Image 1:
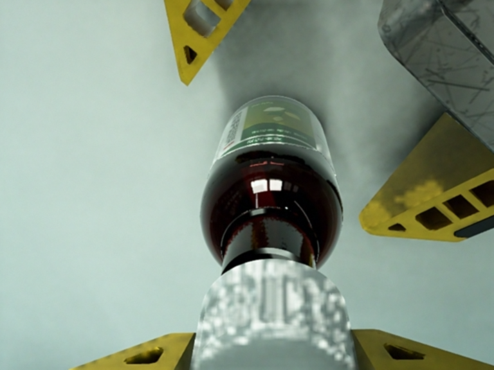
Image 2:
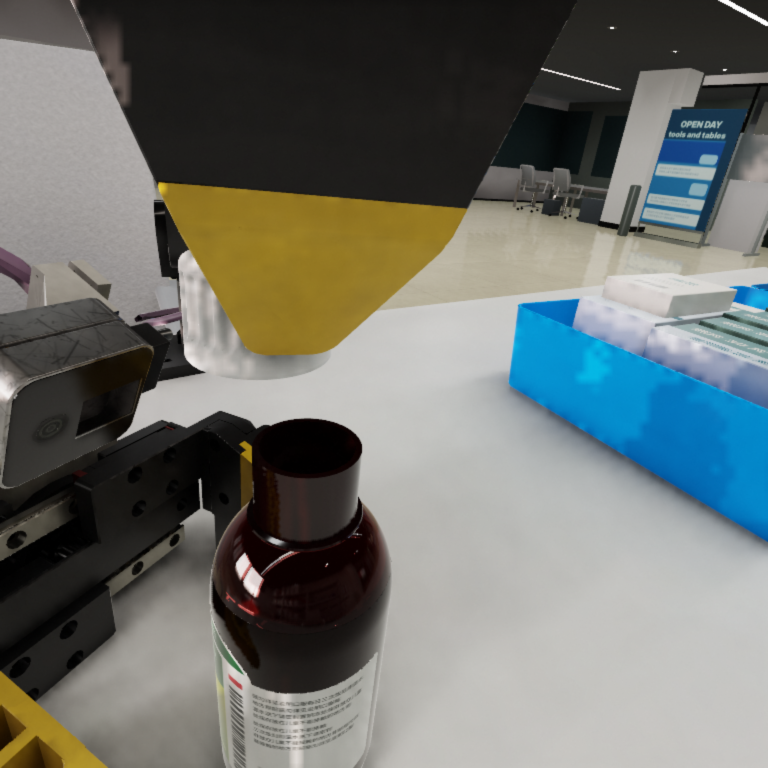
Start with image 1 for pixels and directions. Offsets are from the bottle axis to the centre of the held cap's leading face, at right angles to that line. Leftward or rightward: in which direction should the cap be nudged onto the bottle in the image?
Leftward

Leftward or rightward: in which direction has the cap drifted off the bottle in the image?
Rightward

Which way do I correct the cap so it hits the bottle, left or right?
left

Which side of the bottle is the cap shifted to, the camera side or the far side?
The camera side, 10 mm.

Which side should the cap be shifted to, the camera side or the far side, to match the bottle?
The far side, 10 mm.
